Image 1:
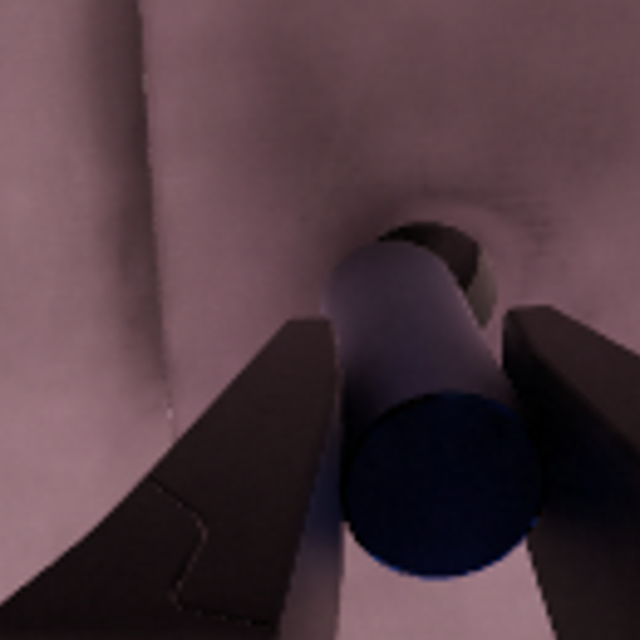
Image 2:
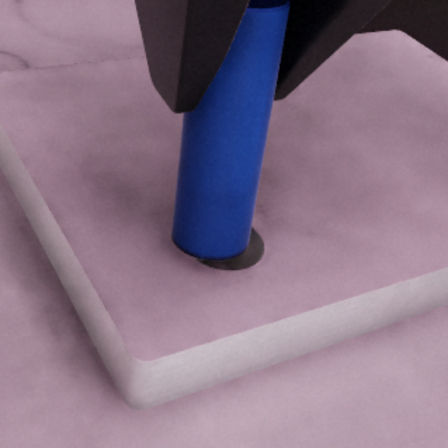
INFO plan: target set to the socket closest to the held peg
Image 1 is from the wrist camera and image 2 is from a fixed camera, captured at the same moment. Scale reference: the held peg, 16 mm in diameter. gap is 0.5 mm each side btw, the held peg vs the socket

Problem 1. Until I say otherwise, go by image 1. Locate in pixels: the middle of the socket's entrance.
(423, 293)
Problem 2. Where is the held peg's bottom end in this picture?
(390, 306)
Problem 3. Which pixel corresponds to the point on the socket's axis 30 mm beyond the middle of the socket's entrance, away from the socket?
(454, 411)
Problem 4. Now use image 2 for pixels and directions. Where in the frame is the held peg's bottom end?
(209, 239)
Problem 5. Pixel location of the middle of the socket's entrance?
(223, 241)
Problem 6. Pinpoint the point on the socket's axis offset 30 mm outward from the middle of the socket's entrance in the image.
(249, 118)
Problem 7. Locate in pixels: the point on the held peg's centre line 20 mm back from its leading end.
(221, 153)
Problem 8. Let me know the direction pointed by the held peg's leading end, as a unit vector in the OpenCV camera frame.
[-0.11, 0.83, 0.55]
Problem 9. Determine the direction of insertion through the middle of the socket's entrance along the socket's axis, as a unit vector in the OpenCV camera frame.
[-0.14, 0.77, 0.62]
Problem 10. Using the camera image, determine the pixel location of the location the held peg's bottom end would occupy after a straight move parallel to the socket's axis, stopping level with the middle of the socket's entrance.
(208, 247)
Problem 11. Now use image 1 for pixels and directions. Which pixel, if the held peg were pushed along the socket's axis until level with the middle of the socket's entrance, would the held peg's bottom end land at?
(388, 299)
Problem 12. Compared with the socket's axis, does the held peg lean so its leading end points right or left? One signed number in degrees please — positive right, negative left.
-2
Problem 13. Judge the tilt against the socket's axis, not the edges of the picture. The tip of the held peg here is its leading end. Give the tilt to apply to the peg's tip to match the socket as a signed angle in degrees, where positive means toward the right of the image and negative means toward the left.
+2°
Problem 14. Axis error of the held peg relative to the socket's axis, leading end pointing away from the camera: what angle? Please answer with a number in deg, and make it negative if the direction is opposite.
6
